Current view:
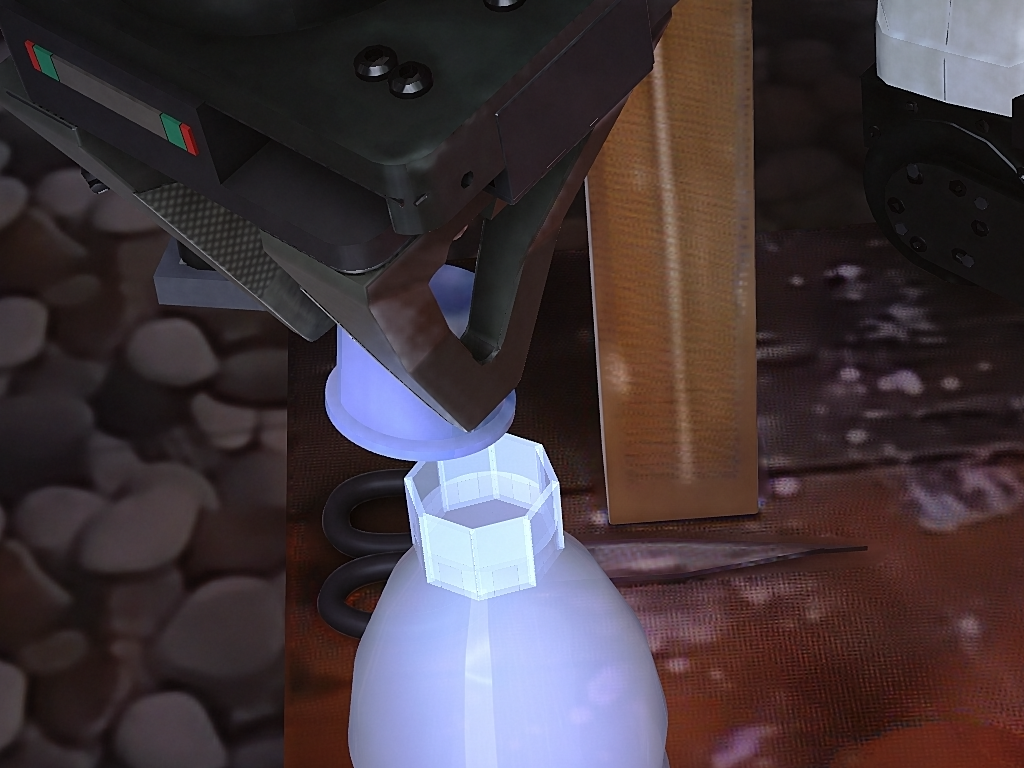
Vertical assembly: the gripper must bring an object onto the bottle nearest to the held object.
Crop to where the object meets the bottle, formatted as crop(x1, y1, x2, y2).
crop(220, 240, 680, 700)
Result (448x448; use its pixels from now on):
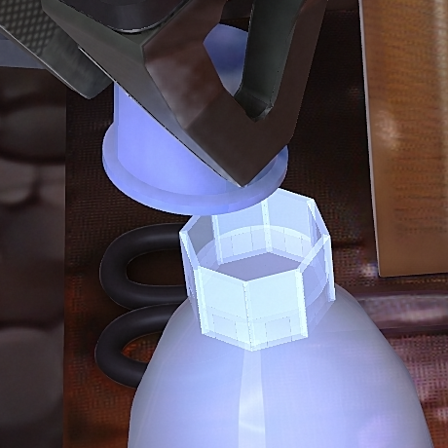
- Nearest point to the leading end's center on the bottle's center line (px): (246, 164)
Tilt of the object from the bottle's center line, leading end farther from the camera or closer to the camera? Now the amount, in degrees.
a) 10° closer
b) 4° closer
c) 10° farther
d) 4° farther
b
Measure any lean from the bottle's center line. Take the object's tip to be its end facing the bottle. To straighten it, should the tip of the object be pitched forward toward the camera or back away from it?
The tip should be pitched back away from the camera.
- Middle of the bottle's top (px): (254, 234)
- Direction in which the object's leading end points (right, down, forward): [-0.07, 0.81, 0.59]
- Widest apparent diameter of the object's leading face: 185 px
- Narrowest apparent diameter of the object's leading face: 110 px
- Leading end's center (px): (195, 158)
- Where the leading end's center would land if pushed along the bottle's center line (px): (203, 228)
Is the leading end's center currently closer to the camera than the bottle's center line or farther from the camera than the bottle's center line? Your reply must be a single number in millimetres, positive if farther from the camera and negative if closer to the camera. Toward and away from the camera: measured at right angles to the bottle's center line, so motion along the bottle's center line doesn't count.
3.2
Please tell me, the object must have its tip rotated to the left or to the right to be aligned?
To the right.
